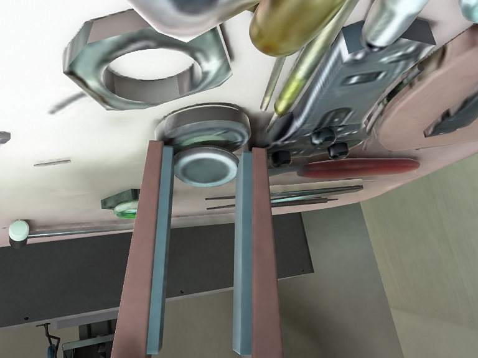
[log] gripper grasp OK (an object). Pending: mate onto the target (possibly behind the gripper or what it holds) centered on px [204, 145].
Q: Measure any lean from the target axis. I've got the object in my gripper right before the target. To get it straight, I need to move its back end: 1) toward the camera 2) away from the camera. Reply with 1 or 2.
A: 2
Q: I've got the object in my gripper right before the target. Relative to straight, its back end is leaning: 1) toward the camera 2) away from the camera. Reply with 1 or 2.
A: 1
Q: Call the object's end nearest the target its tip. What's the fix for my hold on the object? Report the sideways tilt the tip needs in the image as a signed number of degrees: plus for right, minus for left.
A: -9°
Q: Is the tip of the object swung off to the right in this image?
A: Yes.
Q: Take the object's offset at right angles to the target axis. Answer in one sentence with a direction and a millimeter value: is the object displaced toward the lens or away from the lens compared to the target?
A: It is displaced 6.6 mm away from the lens.
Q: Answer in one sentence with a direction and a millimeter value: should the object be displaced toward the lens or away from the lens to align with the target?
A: It should be displaced 6.6 mm toward the lens.
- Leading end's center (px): (206, 163)
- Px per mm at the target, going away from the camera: 1.1
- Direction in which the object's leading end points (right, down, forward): [-0.02, -0.84, 0.54]
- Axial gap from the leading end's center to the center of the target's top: 4.6 mm
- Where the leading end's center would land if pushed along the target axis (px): (204, 151)
